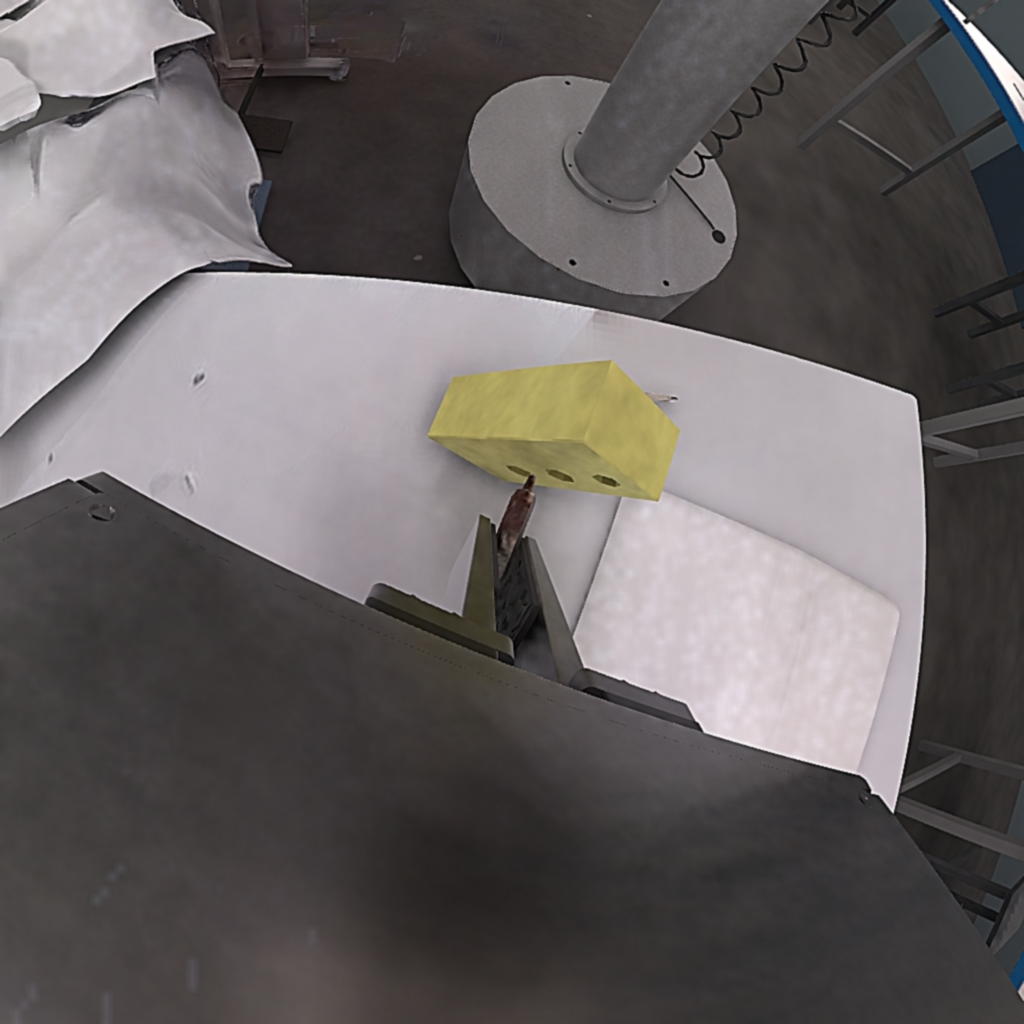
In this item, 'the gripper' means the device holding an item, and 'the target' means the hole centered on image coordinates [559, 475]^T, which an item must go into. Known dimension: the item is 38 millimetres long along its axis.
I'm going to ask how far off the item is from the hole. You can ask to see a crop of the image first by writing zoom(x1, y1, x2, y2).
zoom(460, 420, 620, 580)
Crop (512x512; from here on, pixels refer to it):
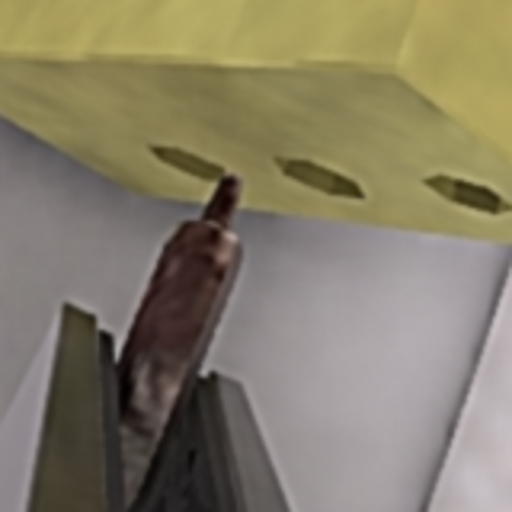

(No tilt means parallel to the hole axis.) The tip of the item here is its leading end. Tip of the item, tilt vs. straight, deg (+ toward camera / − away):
-7°

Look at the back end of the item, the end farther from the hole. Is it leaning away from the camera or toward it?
Toward it

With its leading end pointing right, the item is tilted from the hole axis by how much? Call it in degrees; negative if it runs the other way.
+1

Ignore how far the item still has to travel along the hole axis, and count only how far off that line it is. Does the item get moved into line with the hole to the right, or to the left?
right

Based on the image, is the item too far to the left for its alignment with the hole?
Yes

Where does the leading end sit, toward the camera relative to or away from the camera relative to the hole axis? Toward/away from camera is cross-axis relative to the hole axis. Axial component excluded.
toward

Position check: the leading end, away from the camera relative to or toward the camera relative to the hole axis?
toward

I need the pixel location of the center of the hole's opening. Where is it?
(319, 178)

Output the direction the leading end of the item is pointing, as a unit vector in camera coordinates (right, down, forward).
[0.36, -0.89, 0.28]

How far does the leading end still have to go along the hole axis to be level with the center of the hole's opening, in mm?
4.4 mm

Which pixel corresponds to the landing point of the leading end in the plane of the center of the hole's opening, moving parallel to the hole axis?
(248, 140)

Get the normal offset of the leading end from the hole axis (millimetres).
9.7 mm
